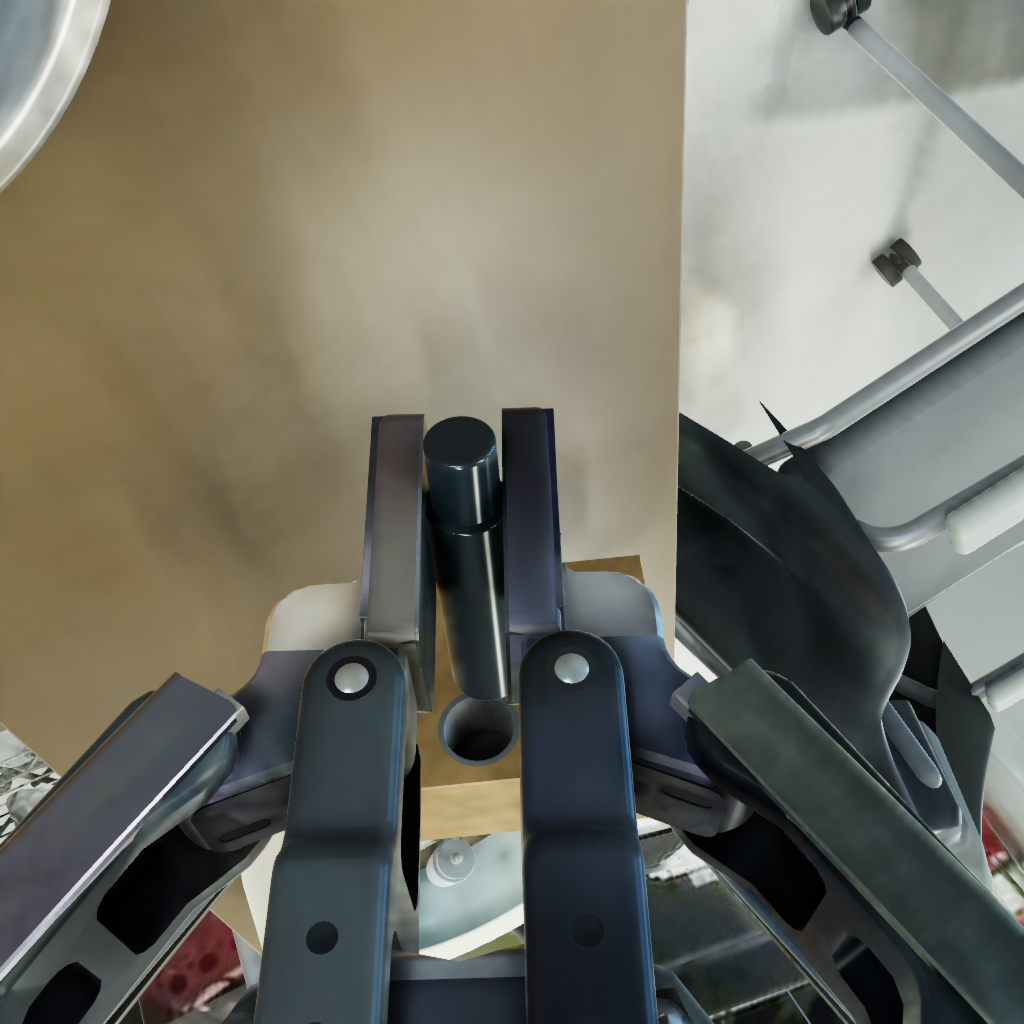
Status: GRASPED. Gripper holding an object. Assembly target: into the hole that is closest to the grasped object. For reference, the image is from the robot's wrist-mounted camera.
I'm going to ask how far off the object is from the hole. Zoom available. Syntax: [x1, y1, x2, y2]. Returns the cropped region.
[270, 450, 750, 930]
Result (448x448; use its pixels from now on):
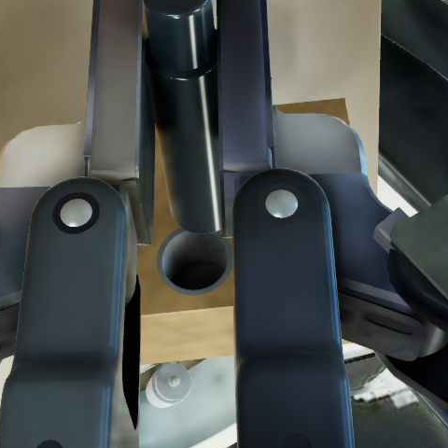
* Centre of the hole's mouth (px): (194, 259)
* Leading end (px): (204, 205)
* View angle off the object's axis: 33.0 degrees
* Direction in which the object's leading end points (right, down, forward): [0.05, 0.65, 0.75]
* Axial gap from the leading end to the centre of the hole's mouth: 30.5 mm
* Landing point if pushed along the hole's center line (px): (215, 279)
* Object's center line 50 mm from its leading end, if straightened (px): (175, 30)

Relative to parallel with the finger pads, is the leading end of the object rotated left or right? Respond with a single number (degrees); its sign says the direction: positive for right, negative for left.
2.1

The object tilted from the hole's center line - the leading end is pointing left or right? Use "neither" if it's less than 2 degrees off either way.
neither

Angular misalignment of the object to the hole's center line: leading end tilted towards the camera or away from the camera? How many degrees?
Towards, 3.6 degrees

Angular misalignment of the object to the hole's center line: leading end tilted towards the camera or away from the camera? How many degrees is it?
Towards, 3.6 degrees

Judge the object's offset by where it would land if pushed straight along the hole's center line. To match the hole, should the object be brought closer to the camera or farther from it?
Farther

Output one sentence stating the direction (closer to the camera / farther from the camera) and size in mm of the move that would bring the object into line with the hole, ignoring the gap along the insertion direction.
Move it 5.3 mm farther from the camera.
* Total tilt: 3.8 degrees
